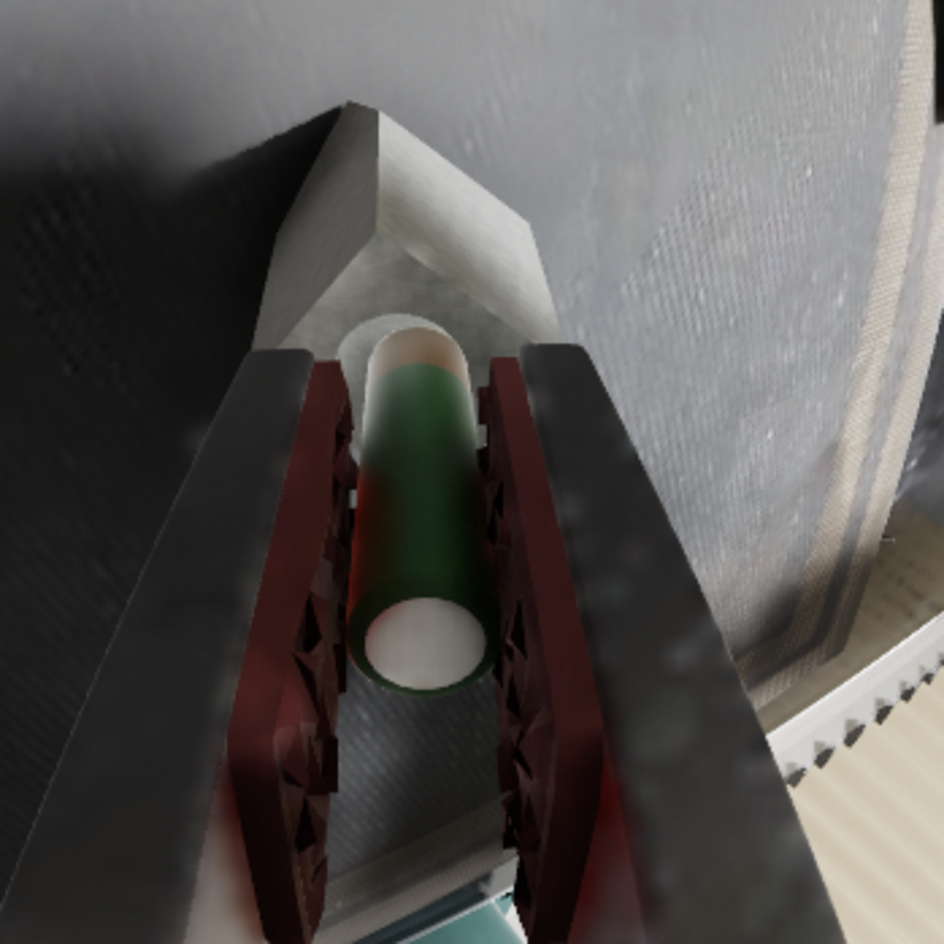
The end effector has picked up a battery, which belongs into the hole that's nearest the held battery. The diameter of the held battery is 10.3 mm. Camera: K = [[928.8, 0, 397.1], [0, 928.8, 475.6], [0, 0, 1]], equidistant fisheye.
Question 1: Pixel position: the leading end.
(417, 366)
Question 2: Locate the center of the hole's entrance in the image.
(398, 368)
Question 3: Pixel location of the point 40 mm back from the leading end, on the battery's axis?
(424, 604)
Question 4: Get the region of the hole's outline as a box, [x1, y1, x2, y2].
[334, 314, 461, 418]
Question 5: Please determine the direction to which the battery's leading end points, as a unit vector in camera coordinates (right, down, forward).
[0.01, -0.50, 0.86]
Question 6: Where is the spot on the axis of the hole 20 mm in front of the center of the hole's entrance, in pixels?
(400, 487)
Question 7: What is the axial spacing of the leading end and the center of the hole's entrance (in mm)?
5 mm
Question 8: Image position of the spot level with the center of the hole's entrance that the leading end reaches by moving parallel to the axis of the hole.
(416, 339)
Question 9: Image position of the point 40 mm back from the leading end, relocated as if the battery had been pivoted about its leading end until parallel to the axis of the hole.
(431, 678)
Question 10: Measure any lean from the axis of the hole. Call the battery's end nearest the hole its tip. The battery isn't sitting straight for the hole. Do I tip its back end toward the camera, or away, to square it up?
Away
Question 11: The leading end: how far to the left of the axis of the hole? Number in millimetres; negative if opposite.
-2
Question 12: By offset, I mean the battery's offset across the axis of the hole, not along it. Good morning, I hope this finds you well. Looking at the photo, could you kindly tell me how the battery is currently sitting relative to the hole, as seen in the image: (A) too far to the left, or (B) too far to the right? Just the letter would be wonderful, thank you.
B
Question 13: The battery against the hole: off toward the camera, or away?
toward the camera
